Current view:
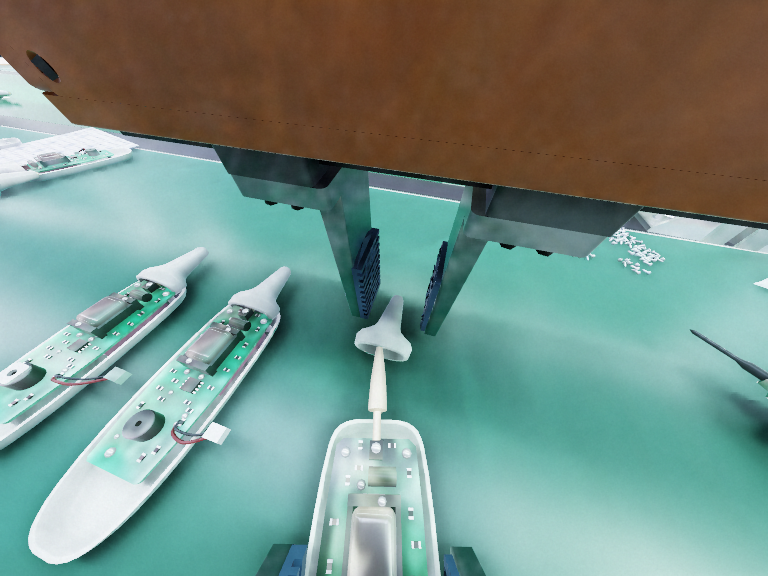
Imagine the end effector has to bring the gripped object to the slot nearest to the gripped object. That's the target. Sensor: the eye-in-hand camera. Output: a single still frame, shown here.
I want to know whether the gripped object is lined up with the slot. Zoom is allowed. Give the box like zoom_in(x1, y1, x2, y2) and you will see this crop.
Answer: zoom_in(320, 310, 440, 430)
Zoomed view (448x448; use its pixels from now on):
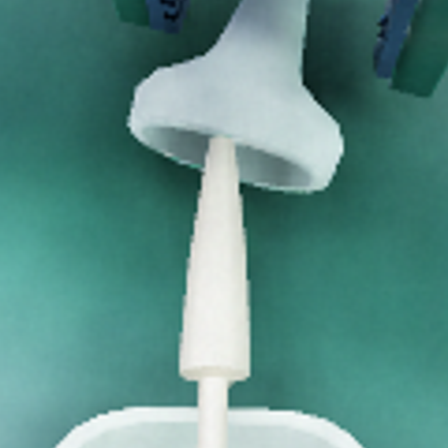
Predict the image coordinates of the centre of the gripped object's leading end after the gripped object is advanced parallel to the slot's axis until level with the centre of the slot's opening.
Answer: [226, 128]
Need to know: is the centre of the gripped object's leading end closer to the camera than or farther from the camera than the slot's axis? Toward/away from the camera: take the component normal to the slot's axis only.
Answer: Closer
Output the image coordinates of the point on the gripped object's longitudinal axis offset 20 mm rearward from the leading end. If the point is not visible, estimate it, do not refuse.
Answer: [215, 325]
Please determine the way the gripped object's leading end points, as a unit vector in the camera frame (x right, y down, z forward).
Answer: [0.02, -0.75, 0.66]
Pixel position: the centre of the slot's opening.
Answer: [226, 156]
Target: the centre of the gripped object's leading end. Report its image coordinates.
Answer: [221, 141]
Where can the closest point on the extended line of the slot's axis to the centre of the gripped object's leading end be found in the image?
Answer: [221, 168]
